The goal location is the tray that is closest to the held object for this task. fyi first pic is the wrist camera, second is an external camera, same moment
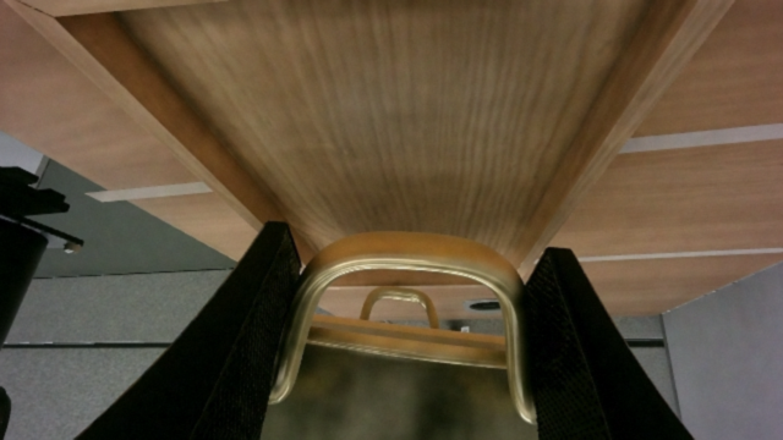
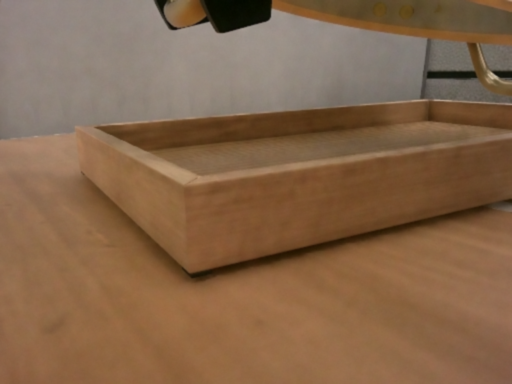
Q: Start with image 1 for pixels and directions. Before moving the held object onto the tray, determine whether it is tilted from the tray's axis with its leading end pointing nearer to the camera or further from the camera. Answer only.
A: nearer
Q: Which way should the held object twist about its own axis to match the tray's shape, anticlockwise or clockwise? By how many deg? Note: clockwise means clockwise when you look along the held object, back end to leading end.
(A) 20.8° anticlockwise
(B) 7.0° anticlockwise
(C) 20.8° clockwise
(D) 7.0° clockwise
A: B
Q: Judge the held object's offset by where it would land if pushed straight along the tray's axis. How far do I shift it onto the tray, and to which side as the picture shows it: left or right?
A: 1 mm to the left
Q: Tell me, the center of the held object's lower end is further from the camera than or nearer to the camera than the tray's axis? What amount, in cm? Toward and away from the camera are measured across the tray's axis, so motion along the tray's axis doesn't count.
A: further, 0.2 cm
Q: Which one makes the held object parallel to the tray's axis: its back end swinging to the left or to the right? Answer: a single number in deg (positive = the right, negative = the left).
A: 5.7
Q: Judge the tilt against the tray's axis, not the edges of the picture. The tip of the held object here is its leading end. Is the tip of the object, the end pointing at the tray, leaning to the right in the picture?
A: Yes
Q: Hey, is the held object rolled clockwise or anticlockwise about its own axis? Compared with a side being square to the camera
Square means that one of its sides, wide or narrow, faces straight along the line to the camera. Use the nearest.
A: clockwise
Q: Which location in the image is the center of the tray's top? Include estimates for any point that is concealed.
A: [403, 223]
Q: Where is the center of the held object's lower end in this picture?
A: [406, 274]
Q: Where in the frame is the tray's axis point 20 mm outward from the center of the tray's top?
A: [403, 261]
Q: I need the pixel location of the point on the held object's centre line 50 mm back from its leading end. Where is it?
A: [395, 386]
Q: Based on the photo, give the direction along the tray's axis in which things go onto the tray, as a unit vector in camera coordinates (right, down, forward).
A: [0.02, -0.91, 0.41]
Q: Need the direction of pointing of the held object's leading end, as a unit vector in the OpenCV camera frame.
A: [0.11, -0.97, 0.23]
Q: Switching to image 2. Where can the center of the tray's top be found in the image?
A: [368, 119]
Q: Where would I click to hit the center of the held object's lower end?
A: [371, 67]
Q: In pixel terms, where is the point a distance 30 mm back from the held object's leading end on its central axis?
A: [386, 4]
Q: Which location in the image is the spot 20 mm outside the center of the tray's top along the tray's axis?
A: [369, 79]
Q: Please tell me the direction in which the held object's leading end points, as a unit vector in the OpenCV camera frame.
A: [-0.18, 0.95, 0.26]
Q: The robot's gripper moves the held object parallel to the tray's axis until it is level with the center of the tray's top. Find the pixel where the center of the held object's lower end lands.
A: [369, 119]
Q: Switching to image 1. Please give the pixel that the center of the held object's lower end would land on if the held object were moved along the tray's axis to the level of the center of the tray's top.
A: [406, 224]
